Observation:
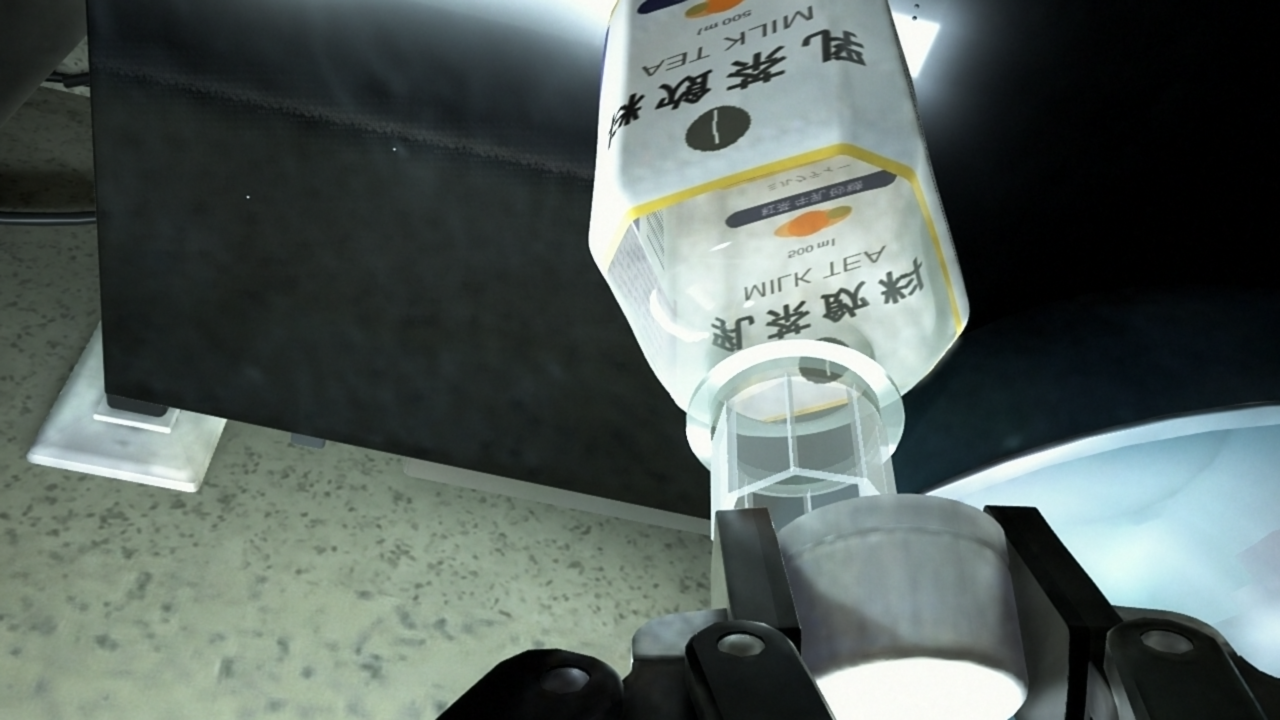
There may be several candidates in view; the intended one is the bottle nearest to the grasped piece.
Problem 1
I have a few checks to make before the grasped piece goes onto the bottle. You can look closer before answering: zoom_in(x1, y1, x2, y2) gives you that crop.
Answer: zoom_in(700, 200, 1220, 720)
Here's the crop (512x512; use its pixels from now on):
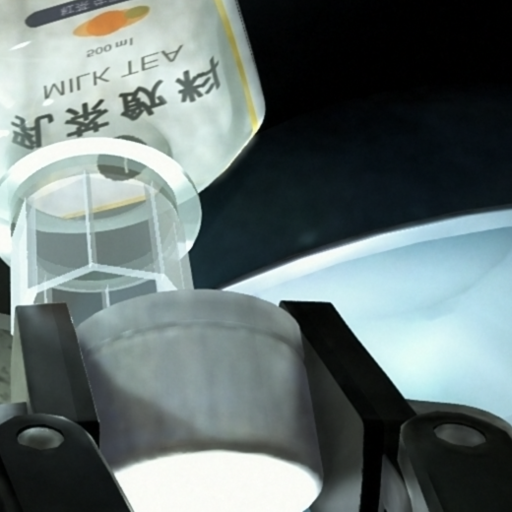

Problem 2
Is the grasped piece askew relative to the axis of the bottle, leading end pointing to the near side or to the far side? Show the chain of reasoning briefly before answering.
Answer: Leading end at [180, 343]
20 mm back along its center line: [198, 486]
If it were straight, that would be at [199, 471]
The difference has a component of 18.1 px to the far side
At about 4.34 px/mm, that's 18.1 / 4.34 = 4.2 mm
Its tail end leans asin(4.2 / 20) = 12° that way, so its leading end points to the near side
So: Near side

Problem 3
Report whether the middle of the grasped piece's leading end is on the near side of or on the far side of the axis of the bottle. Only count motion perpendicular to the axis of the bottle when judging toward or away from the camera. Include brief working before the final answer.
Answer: Leading end at [180, 343], bottle at [103, 325]
Gap along the axis ≈ 6.4 mm
Pushed straight on, it lands at [175, 307]
Its miss has a component of 11.5 px to the near side
Scale that way ≈ 4.5 px/mm
Offset = 11.5 / 4.5 = 2.6 mm
So: Near side

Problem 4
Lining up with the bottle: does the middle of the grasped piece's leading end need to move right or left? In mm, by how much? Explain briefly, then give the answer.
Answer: Leading end at [180, 343], bottle at [103, 325]
Gap along the axis ≈ 6.4 mm
Pushed straight on, it lands at [175, 307]
Its miss has a component of 73.7 px right
Scale that way ≈ 7.11 px/mm
Offset = 73.7 / 7.11 = 10.4 mm
So: 10.4 mm left

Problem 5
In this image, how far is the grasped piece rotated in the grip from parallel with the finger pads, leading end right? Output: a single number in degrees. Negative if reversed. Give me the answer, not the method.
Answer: 1

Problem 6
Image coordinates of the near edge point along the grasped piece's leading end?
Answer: [177, 287]

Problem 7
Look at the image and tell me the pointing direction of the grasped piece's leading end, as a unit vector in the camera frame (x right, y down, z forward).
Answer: [0.01, -0.82, 0.58]

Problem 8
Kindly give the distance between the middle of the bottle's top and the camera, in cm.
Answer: 17.3 cm

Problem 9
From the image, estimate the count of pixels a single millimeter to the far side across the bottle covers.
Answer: 4.4
